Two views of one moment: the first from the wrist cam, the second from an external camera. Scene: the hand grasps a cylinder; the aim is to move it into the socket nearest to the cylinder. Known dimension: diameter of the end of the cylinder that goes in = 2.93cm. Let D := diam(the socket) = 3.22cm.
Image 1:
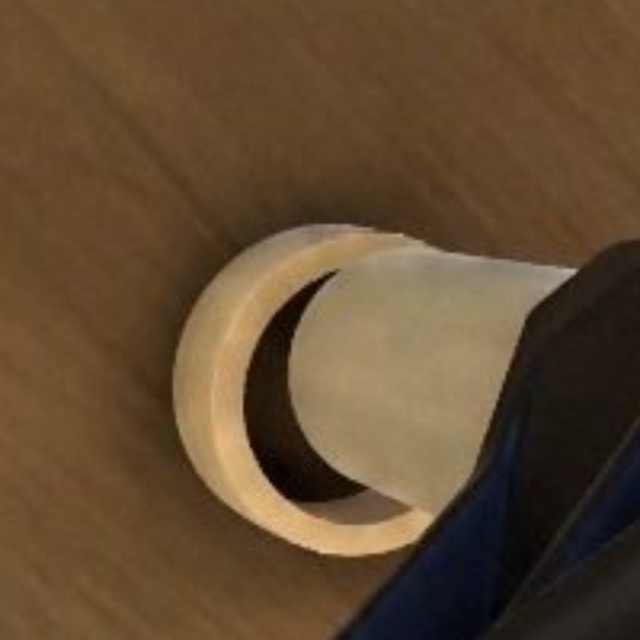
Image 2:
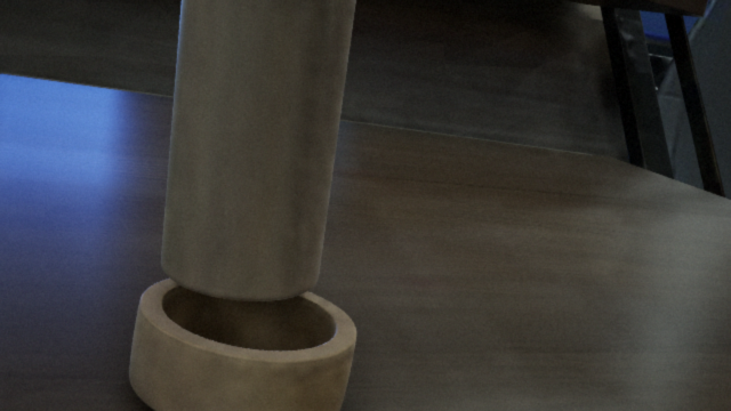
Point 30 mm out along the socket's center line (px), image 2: [280, 156]
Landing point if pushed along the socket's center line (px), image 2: [234, 303]
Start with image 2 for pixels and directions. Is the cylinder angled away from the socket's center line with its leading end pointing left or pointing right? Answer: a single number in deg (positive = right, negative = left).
+3
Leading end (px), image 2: [240, 270]
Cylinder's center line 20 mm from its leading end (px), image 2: [252, 168]
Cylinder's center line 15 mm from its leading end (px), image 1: [449, 382]
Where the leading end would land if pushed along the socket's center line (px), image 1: [380, 361]
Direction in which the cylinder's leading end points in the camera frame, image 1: [-0.44, -0.09, 0.89]
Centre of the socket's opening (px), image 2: [251, 312]
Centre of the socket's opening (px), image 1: [369, 395]
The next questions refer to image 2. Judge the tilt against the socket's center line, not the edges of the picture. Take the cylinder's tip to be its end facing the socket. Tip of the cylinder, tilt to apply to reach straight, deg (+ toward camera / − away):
3°
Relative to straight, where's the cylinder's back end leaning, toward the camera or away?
It's leaning toward the camera.
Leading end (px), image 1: [403, 368]
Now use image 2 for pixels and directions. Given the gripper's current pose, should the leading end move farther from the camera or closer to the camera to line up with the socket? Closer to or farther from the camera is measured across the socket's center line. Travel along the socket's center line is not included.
Closer
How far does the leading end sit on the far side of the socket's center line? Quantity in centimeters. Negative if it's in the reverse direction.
+0.30
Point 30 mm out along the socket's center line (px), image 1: [480, 436]
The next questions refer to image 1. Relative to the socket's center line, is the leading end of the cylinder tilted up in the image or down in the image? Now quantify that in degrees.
0°
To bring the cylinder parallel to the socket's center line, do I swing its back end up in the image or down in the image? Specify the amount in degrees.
0°
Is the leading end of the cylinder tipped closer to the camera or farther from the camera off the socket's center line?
Farther
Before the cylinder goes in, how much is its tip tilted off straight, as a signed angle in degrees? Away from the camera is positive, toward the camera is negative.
+5°
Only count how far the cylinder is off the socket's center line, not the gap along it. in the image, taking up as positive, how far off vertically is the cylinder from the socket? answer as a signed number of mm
+4.5 mm
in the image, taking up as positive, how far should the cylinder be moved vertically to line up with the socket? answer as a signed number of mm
-4.5 mm
